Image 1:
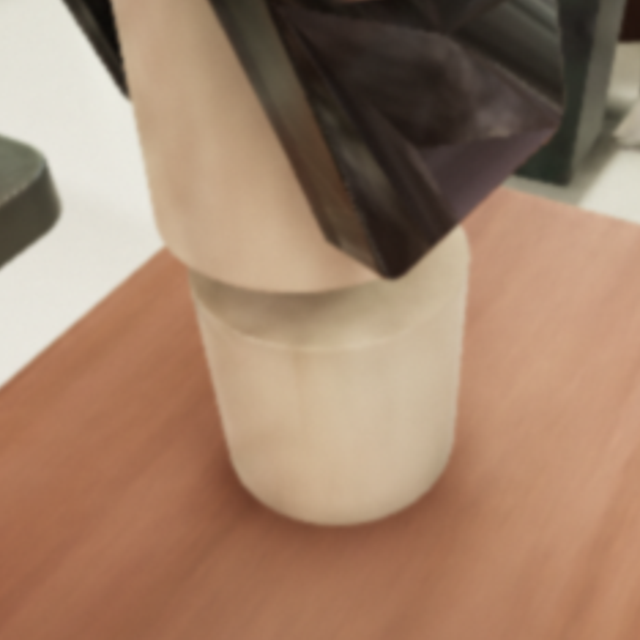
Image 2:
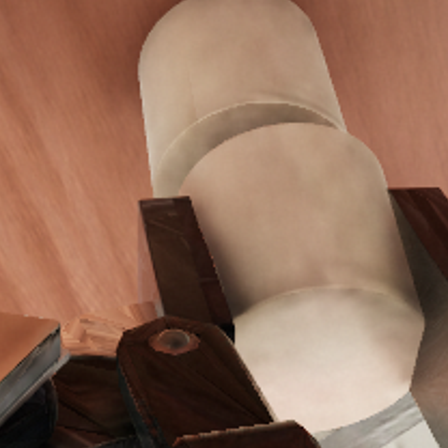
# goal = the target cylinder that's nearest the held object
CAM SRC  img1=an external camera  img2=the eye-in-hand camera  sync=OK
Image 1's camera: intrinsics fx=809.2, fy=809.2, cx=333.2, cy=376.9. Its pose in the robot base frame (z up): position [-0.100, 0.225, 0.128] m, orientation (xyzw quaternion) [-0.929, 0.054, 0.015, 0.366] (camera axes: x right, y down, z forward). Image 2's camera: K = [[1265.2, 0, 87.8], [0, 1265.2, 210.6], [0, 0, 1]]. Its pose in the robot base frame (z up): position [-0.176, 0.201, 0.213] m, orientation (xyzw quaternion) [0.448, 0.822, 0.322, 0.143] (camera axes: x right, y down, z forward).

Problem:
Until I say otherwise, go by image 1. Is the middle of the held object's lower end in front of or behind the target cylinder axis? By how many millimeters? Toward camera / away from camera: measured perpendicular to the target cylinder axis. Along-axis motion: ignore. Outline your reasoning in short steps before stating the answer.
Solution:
Image 1: leading end at (301, 204), target cylinder at (327, 248)
Image 2: leading end at (279, 199), target cylinder at (254, 184)
Let g be the gap along the axis, d the offset away from image 1's camera, and s the offset to the right in image 1
s ≈ -2.1 mm
In image 1 it looks 4.6 mm out along the axis: 0.79 g + 0.61 d + 0.01 s = 4.6
In image 2 it looks 2.8 mm across the axis (right is positive): 0.65 d - 0.76 s = 2.8
Solving: g = 4.4 mm, d = 1.9 mm
Answer: Behind, 1.9 mm
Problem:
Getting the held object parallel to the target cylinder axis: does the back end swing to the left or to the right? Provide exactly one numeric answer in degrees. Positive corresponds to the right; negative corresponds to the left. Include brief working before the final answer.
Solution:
Leading end at (301, 204)
10 mm back along its center line: (296, 110)
If it were straight, that would be at (290, 112)
The difference has a component of 5.5 px to the right
At about 10.99 px/mm, that's 5.5 / 10.99 = 0.5 mm
Its back end leans asin(0.5 / 10) = 3° that way, so its leading end points to the left
Answer: -3
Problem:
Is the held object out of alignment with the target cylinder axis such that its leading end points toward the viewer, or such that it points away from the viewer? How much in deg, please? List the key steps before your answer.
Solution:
Leading end at (301, 204)
10 mm back along its center line: (296, 110)
If it were straight, that would be at (290, 112)
The difference has a component of 2.1 px away from the viewer
At about 5.55 px/mm, that's 2.1 / 5.55 = 0.4 mm
Its back end leans asin(0.4 / 10) = 2° that way, so its leading end points toward the viewer
Answer: Toward, 2°
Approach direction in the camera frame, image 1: [0.07, 0.68, 0.73]
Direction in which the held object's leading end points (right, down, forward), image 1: [0.02, 0.71, 0.70]
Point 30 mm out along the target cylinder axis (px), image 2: (291, 339)
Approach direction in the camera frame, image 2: [-0.05, -0.66, 0.75]
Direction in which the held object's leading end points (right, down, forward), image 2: [-0.06, -0.70, 0.71]
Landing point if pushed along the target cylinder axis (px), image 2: (274, 179)
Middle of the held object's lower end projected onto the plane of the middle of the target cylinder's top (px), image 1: (305, 239)
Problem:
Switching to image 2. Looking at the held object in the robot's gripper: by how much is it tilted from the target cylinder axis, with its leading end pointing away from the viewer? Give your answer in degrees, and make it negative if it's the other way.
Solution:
-4
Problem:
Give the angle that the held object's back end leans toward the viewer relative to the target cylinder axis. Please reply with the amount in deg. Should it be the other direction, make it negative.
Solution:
-4
